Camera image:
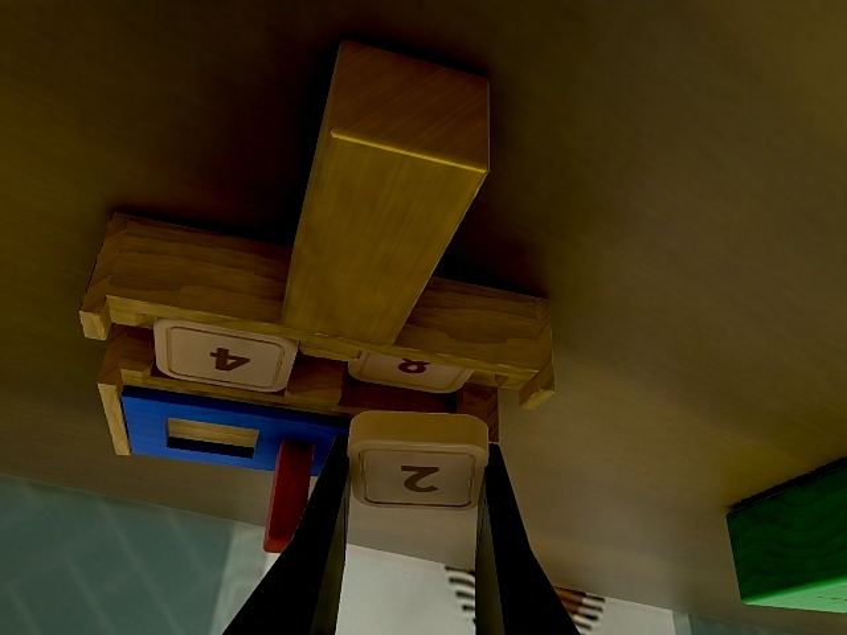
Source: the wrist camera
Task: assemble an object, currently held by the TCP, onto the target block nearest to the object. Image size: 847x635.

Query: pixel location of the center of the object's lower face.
x=419, y=447

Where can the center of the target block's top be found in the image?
x=415, y=363

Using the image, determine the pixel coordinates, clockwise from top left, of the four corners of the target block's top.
x=368, y=323, x=497, y=346, x=454, y=397, x=342, y=379

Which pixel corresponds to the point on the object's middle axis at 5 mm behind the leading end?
x=418, y=468

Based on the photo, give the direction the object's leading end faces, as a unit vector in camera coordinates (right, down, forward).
[0.04, -0.75, 0.66]

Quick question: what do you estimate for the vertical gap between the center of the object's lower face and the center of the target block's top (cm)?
2.0 cm

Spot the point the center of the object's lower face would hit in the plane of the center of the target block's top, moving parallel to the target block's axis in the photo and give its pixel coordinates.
x=423, y=364

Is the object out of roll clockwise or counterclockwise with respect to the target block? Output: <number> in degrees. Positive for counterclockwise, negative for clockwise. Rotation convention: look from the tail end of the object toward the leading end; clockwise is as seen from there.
16

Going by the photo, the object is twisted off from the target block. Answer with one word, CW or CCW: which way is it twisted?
CCW

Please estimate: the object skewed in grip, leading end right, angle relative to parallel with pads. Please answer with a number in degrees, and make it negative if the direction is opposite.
0

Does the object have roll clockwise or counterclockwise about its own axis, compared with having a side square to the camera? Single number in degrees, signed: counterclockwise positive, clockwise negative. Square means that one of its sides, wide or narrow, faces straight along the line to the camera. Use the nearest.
1

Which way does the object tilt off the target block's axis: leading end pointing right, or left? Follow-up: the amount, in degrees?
0°

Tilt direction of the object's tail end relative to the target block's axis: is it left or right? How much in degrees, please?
0°

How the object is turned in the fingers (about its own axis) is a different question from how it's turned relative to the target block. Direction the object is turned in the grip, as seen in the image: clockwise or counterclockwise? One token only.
counterclockwise

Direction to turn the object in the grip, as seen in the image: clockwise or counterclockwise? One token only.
clockwise

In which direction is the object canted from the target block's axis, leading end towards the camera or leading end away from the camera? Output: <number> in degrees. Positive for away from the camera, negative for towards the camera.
11

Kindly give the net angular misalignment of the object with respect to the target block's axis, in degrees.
11°
